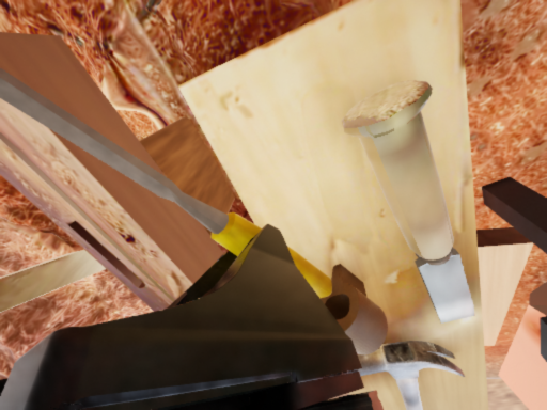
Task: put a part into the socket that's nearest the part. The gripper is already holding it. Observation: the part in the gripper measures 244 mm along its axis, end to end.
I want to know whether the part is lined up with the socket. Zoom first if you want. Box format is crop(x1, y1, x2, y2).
crop(270, 240, 380, 350)
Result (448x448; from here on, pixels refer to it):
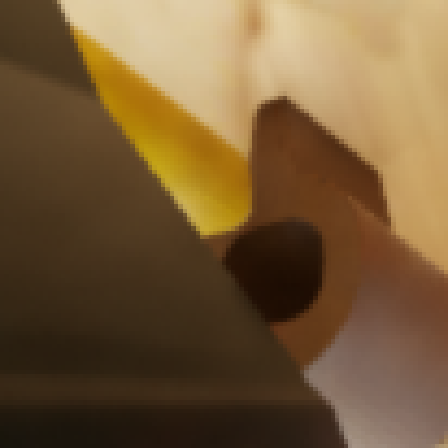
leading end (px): (215, 200)
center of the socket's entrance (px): (269, 272)
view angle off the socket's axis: 46 degrees
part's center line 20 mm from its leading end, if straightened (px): (149, 151)

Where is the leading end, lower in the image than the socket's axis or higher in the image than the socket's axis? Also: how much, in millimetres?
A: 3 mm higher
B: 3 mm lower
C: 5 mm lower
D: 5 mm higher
D

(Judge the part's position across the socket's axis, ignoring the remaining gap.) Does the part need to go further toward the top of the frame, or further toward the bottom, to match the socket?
Further toward the bottom

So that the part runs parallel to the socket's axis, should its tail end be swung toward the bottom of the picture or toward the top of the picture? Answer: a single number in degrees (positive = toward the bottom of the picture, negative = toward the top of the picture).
-3

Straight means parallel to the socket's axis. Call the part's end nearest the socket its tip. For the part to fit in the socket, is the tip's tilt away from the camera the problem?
Yes

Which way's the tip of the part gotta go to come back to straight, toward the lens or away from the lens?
Toward

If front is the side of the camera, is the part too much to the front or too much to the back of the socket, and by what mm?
Too much to the back, 9 mm.

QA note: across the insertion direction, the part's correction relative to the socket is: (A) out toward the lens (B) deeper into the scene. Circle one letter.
A
